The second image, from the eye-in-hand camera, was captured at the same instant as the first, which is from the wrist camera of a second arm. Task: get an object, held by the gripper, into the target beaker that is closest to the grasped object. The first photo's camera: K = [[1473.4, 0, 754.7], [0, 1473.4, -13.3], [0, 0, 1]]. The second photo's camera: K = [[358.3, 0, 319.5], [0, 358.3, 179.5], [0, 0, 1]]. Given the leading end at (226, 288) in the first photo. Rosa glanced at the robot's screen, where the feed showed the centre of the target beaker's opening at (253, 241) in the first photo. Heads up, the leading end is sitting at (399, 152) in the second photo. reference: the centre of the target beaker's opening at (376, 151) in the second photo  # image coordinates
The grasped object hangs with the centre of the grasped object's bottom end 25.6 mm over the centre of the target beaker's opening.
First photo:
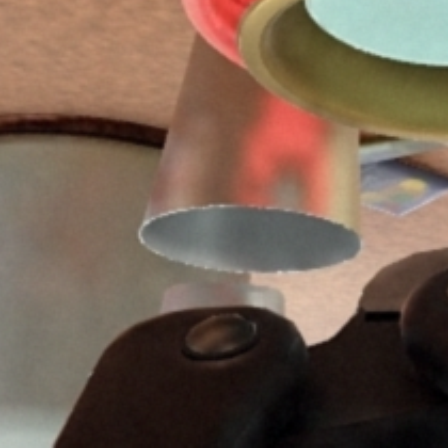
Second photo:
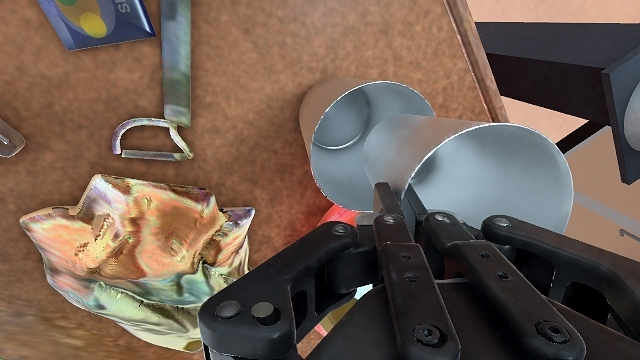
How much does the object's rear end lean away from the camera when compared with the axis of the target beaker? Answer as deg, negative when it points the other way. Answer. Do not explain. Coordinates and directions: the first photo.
9
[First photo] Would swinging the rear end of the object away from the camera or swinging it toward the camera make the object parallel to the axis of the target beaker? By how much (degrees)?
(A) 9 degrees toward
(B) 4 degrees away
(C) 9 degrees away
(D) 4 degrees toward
A
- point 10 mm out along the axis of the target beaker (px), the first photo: (250, 260)
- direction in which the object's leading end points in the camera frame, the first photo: [0.00, -0.95, 0.32]
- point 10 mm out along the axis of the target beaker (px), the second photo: (381, 155)
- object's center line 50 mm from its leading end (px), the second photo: (424, 171)
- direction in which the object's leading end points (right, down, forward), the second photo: [-0.11, -0.30, 0.95]
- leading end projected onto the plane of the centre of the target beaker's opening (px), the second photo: (385, 142)
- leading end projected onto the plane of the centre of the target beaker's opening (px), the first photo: (232, 240)
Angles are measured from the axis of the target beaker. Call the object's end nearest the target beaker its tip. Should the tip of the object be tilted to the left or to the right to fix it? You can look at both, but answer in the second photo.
The tip should be tilted to the left.
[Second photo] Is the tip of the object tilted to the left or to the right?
The tip is tilted to the right.
